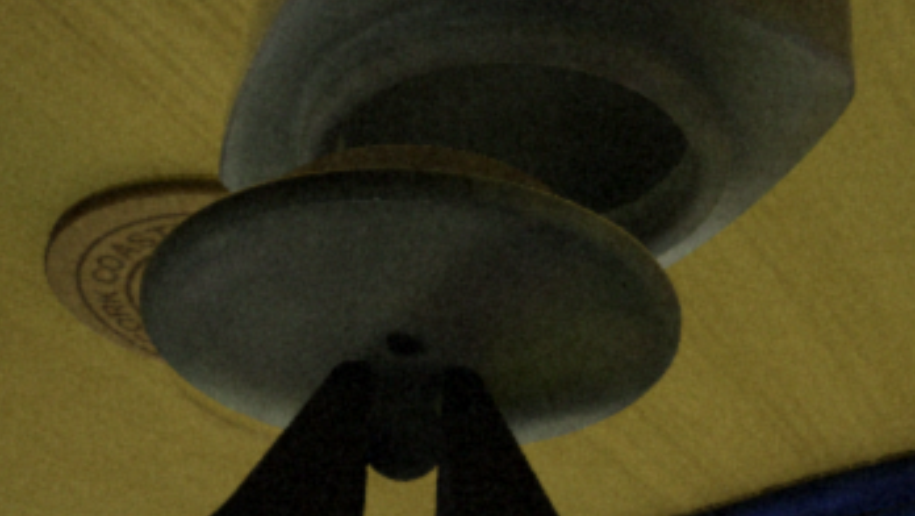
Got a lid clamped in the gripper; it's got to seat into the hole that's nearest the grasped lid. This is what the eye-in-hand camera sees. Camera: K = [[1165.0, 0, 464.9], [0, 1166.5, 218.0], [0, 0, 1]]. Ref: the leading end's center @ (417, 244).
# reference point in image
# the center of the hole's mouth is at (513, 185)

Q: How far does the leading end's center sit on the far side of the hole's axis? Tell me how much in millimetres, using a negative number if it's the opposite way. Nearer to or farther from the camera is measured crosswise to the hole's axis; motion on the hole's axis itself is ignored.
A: 0.7

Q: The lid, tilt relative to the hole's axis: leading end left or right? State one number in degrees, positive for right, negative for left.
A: -1

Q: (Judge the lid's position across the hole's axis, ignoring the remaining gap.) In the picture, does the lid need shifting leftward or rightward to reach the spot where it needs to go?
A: It needs shifting rightward.
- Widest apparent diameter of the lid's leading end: 337 px
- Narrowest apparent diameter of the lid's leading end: 183 px
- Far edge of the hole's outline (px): (502, 277)
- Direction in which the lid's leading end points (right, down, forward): [0.04, -0.83, 0.56]
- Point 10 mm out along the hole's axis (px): (510, 261)
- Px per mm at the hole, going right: 8.9
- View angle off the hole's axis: 55°
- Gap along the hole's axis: 8.1 mm
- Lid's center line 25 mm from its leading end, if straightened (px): (397, 461)
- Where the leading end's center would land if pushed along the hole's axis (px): (422, 183)
